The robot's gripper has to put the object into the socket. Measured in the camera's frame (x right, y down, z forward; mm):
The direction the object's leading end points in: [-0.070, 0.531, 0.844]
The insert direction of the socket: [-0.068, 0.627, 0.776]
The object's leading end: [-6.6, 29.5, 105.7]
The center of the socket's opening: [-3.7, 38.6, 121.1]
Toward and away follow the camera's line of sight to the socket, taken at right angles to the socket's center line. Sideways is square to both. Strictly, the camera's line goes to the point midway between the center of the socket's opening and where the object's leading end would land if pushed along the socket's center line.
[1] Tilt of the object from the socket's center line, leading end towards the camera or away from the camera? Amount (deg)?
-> Away, 6.7 degrees
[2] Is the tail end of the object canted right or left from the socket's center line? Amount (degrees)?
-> Right, 0.5 degrees
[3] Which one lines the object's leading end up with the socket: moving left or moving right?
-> Right
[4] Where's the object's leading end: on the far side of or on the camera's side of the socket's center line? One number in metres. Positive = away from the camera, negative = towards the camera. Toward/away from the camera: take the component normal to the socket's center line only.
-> -0.0028
